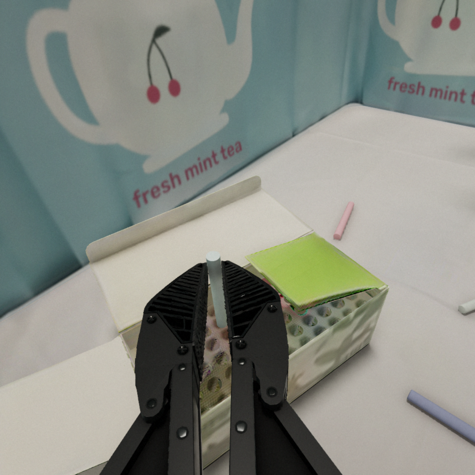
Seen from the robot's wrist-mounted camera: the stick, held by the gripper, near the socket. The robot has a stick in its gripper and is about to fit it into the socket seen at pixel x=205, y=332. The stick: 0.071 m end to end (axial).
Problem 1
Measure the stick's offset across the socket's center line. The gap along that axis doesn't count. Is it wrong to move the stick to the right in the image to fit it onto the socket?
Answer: Yes
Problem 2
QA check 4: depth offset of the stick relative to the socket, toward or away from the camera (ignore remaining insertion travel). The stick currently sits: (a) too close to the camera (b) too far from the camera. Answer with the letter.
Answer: b
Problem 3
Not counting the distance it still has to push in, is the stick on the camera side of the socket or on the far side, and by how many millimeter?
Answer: On the far side, 3.2 mm.
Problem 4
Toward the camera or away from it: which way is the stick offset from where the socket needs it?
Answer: Away
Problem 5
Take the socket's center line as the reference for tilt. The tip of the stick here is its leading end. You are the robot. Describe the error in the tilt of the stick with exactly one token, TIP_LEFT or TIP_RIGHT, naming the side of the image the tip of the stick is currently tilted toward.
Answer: TIP_LEFT
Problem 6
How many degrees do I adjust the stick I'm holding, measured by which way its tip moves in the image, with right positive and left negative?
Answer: 2°
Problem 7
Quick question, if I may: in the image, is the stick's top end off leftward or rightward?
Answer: It is off 2° rightward.
